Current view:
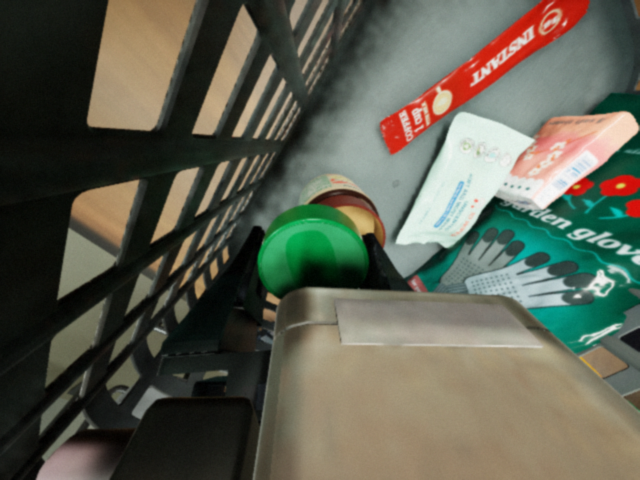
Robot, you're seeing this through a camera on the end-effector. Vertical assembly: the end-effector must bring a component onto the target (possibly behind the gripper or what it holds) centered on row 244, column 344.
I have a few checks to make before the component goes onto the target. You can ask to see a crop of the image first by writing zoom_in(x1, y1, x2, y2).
zoom_in(130, 110, 410, 390)
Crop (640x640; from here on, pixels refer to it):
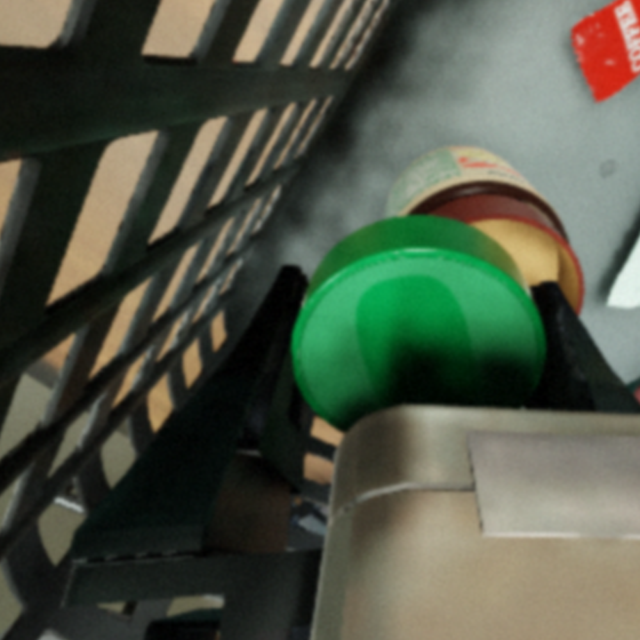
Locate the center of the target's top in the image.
[489, 306]
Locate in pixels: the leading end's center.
[418, 321]
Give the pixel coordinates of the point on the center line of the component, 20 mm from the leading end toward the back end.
[420, 363]
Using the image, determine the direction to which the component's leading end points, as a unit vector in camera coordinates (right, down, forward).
[-0.05, -0.50, 0.86]
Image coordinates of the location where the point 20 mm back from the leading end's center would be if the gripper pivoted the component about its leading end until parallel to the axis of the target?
[422, 362]
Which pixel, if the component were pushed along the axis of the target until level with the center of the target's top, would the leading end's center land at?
[418, 316]
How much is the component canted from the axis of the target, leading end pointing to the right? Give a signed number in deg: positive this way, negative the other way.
2
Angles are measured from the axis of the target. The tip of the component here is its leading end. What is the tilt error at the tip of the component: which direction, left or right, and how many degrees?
Right, 2°
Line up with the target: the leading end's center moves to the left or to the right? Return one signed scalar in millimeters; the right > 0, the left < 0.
22
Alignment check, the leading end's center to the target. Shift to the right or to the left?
right
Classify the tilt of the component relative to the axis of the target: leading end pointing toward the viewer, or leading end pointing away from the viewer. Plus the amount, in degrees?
0°
